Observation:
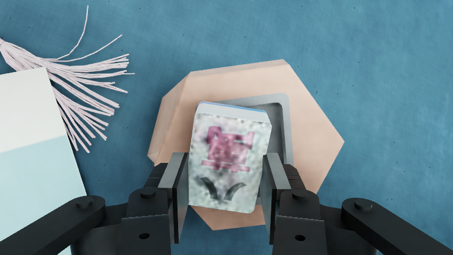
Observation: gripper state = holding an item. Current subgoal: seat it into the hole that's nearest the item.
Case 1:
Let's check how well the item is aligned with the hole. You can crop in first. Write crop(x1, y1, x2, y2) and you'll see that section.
crop(80, 25, 310, 255)
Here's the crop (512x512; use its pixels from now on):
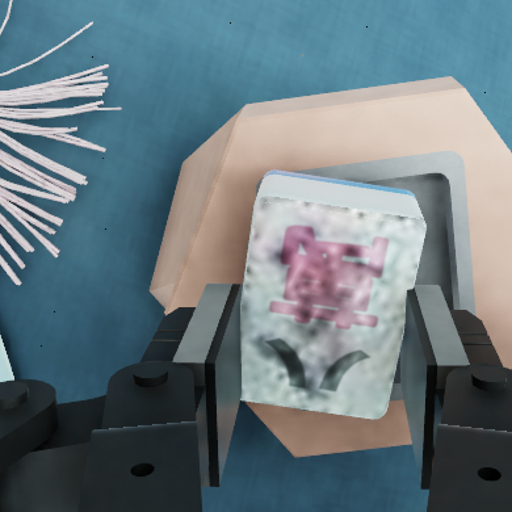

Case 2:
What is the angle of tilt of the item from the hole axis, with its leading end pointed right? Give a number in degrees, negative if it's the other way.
-0.1

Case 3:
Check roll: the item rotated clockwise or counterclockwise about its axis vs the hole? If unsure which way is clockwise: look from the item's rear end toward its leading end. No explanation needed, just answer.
Clockwise

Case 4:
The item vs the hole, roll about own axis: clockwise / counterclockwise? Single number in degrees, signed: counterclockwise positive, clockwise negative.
-16.9

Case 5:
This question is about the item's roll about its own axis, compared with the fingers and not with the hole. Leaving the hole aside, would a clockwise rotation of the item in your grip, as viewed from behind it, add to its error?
Yes

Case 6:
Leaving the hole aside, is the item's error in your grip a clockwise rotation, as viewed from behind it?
Yes

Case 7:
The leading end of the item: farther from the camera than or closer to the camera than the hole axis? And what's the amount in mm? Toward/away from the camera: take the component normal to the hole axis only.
5.5 mm closer

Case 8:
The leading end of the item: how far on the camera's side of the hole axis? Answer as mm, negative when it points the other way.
5.5

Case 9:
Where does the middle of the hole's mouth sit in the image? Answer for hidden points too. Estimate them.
(373, 287)

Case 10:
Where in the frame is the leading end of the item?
(325, 274)

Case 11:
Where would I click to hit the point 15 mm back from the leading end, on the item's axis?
(324, 301)

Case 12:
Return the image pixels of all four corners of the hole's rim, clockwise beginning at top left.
(272, 193), (448, 170), (467, 375), (305, 394)

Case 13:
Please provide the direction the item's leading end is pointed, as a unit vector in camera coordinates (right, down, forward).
[0.01, -0.29, 0.96]

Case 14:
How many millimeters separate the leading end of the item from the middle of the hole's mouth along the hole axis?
4.5 mm

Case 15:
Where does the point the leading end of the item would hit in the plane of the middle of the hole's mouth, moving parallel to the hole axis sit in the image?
(325, 267)

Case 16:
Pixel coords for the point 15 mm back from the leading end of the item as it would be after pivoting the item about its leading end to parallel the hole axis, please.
(324, 301)

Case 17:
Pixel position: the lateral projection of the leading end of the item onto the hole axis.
(374, 295)
